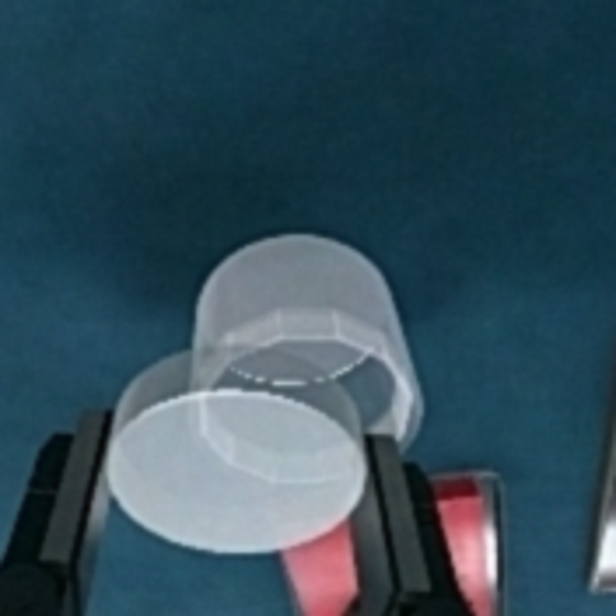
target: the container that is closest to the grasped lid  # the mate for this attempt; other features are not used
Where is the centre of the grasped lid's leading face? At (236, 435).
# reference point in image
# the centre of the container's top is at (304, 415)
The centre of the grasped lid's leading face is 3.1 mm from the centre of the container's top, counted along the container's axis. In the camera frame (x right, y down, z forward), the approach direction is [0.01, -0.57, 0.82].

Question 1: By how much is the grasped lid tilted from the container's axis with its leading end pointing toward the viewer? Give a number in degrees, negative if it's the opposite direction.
1.0

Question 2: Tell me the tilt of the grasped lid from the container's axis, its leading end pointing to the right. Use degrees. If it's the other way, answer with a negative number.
1.5

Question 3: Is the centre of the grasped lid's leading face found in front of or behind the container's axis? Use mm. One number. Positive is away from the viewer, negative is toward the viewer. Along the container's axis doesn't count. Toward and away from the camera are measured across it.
2.1

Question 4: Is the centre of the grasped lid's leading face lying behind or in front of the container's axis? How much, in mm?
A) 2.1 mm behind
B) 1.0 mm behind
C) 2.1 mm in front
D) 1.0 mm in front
A

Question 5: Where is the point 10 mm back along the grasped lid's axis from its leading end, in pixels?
(235, 472)

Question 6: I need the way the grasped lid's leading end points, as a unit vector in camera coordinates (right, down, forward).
[0.04, -0.59, 0.81]

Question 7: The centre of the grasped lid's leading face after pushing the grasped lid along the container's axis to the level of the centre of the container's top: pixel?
(236, 424)

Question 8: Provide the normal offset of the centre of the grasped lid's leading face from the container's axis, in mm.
15.3 mm
